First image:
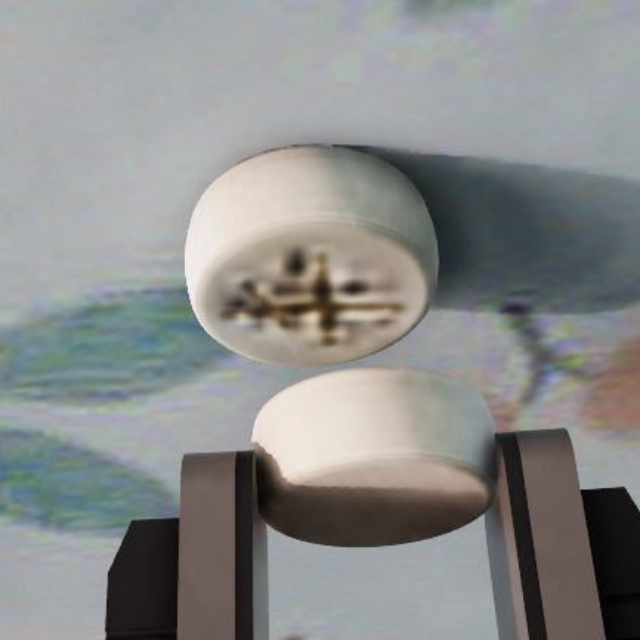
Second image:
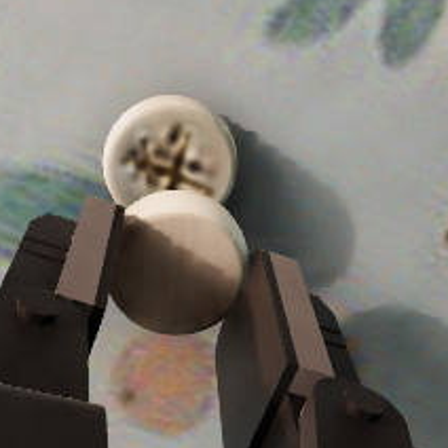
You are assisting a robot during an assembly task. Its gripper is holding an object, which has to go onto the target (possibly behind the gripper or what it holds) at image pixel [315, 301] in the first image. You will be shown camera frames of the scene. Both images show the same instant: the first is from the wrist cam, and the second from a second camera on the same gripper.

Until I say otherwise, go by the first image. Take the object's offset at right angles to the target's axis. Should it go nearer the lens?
Yes
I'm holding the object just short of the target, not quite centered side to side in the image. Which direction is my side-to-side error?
Rightward.
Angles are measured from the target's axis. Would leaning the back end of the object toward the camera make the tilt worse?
No
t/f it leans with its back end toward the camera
false
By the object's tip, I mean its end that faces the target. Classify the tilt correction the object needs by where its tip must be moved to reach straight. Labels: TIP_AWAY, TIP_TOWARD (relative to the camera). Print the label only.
TIP_AWAY
